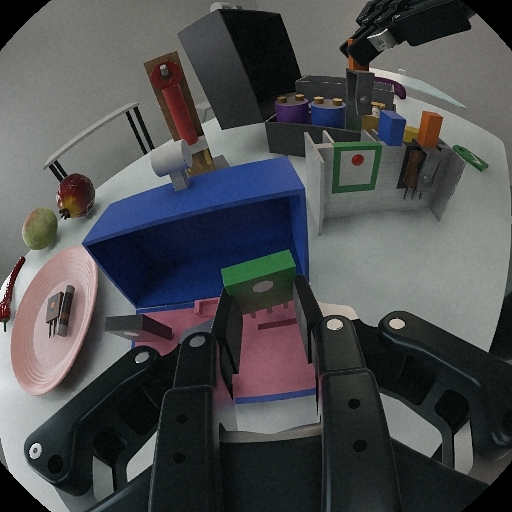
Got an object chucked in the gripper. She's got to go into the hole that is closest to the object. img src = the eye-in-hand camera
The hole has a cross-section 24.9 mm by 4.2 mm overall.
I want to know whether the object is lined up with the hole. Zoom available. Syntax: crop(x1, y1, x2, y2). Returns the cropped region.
crop(210, 230, 330, 350)
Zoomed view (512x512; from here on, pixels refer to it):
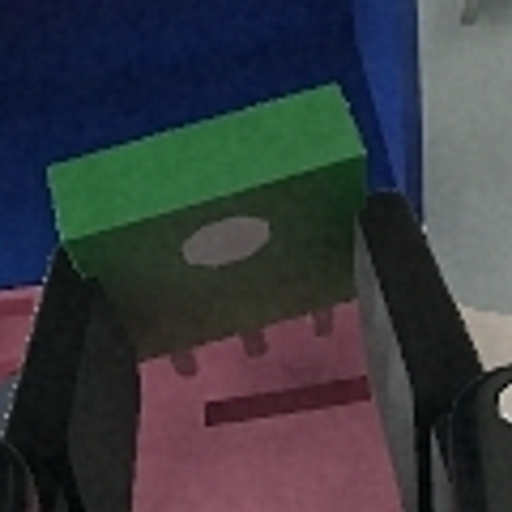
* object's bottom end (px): (257, 354)
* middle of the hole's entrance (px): (287, 401)
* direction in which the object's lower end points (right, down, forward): [0.15, 0.56, 0.81]
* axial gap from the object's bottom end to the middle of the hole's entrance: 6.8 mm
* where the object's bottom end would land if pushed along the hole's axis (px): (262, 371)
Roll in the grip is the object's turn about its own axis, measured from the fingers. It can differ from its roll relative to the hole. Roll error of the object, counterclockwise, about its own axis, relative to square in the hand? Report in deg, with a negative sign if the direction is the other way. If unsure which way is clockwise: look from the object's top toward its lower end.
9
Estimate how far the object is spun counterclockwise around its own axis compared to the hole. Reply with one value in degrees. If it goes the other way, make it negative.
8
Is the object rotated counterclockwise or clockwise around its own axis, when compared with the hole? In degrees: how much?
counterclockwise, 8°
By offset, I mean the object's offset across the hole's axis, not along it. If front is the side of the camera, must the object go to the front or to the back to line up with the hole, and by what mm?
To the front, 5.9 mm.
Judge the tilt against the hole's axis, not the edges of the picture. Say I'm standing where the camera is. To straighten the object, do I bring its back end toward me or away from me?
Away
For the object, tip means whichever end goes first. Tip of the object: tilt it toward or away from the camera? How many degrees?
Toward, 2°
